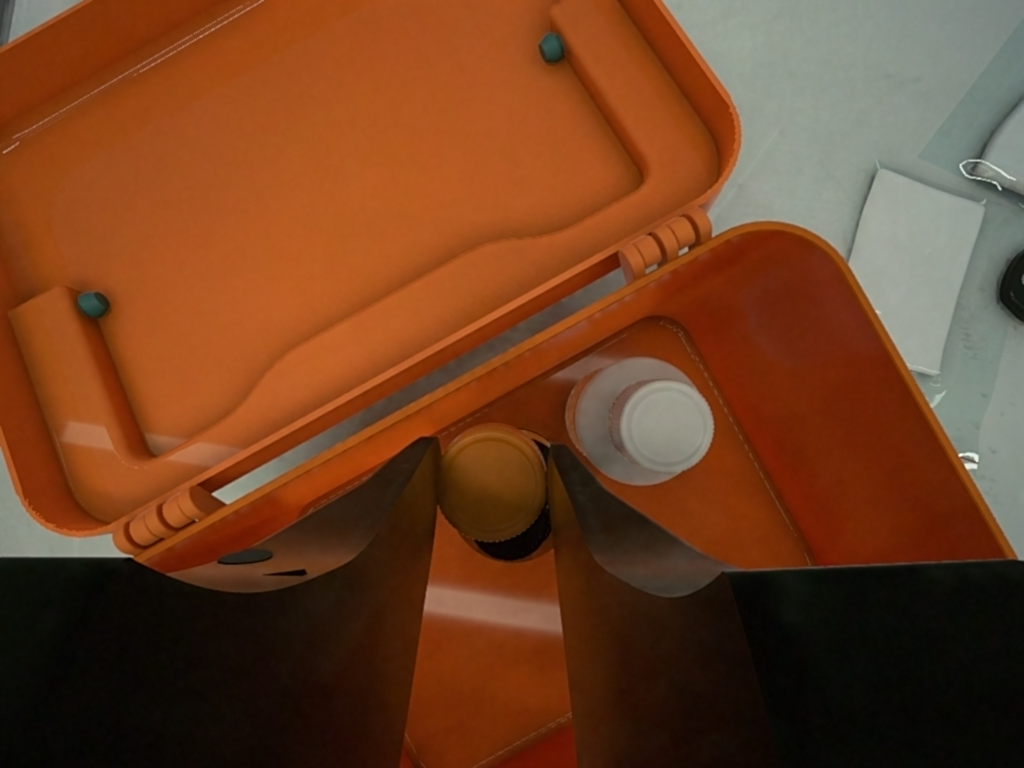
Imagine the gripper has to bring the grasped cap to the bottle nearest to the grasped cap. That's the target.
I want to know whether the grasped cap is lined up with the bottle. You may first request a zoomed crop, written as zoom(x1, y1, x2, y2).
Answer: zoom(360, 390, 620, 650)
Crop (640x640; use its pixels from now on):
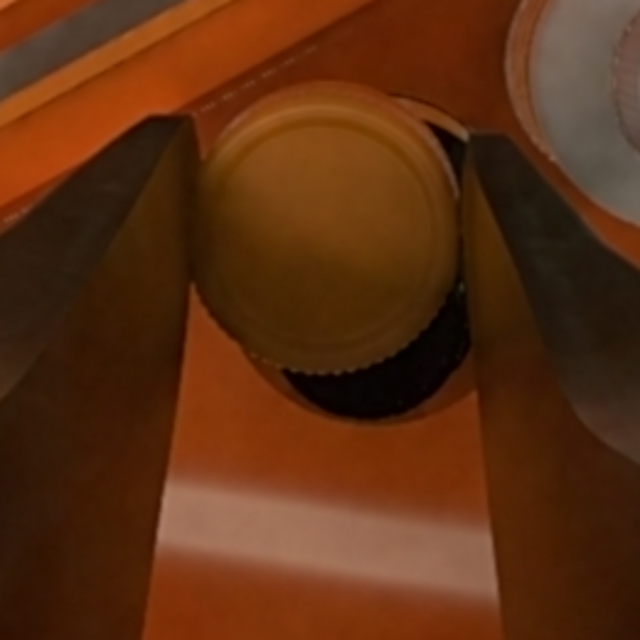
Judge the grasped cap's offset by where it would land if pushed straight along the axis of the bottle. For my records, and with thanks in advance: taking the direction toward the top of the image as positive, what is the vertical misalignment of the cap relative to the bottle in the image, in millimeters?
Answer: +15 mm
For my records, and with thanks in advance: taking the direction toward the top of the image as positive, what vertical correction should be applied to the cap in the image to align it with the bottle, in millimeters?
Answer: -15 mm
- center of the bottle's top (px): (366, 320)
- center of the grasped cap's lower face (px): (327, 211)
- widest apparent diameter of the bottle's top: 202 px
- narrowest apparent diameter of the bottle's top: 197 px
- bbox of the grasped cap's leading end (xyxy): [197, 80, 458, 342]
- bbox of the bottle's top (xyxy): [266, 219, 466, 420]
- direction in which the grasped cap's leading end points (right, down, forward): [0.01, 0.01, 1.00]
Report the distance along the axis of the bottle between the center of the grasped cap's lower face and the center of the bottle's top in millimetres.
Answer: Unclear from nearly end-on: about 8 to 26 mm. A side view would help.
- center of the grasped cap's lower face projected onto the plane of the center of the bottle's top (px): (333, 198)
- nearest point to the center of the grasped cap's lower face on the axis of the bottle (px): (363, 342)
